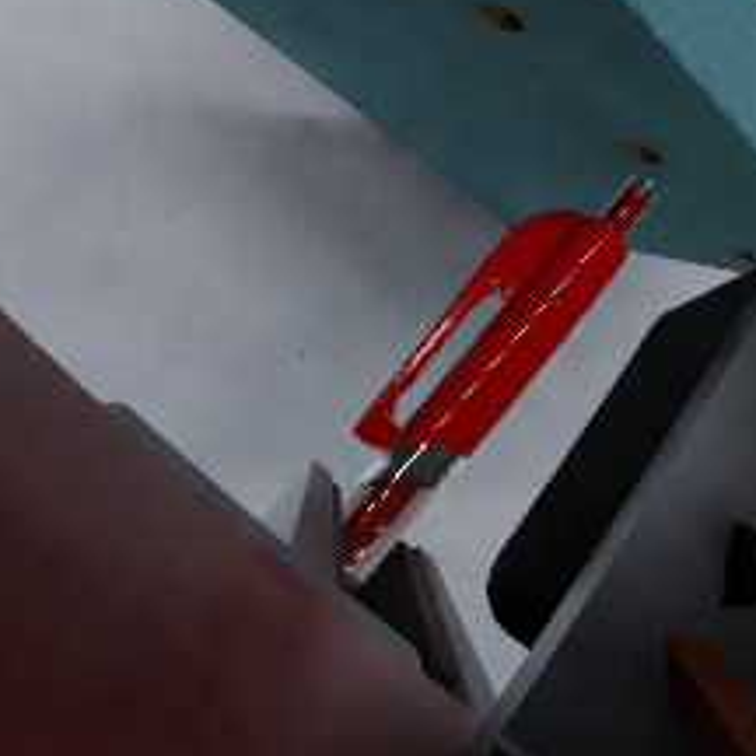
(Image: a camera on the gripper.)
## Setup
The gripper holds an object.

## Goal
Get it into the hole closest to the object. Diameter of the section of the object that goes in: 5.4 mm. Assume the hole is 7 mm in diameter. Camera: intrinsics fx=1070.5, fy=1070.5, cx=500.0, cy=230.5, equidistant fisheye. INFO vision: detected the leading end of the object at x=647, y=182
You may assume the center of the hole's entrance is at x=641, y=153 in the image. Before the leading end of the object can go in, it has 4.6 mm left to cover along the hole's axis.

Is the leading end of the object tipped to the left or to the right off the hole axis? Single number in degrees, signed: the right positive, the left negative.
13
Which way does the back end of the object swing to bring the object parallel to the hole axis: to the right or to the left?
Right
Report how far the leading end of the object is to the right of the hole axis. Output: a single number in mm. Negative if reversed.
2.9
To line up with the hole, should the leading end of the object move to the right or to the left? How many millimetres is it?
2.9 mm left
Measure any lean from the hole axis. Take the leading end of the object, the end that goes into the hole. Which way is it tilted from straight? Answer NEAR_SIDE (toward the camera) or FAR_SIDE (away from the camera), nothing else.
FAR_SIDE
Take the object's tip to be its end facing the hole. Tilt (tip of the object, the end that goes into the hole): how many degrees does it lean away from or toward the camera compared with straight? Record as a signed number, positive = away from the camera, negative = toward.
7°
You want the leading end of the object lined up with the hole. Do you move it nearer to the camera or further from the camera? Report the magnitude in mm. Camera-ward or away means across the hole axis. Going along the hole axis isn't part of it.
1.3 mm further
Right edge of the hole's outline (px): x=660, y=162
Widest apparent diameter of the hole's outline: 42 px
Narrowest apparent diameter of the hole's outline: 14 px
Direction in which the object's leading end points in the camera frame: [0.62, -0.73, 0.30]
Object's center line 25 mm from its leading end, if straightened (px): x=586, y=319
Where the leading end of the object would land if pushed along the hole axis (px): x=658, y=158
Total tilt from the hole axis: 15 degrees
